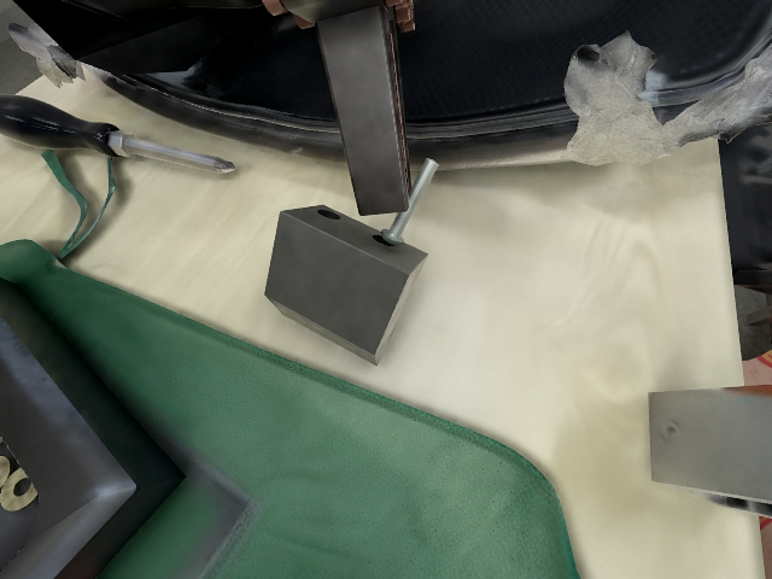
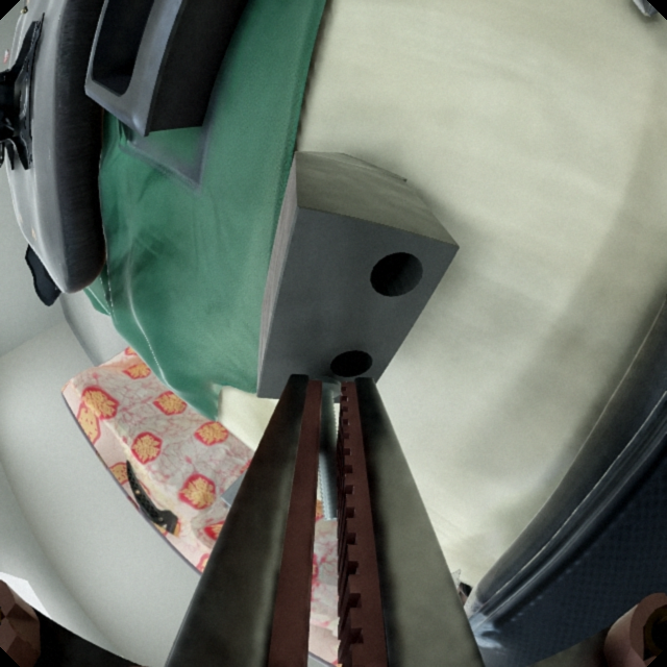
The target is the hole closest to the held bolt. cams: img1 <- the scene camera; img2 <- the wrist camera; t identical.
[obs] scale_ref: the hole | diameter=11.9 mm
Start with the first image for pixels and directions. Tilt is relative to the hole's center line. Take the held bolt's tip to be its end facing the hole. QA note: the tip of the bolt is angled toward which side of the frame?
Left
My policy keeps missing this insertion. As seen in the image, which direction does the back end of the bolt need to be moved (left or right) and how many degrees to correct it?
Left, 7 degrees
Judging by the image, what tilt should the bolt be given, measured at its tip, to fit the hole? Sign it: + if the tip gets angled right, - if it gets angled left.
7°
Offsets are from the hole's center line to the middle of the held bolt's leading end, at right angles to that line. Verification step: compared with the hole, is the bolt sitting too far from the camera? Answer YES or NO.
NO
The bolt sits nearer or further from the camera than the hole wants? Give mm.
Nearer, 9 mm.
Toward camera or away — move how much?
9 mm away from the camera.
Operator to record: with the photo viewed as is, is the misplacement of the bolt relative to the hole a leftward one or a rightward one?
Rightward
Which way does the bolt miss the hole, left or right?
right
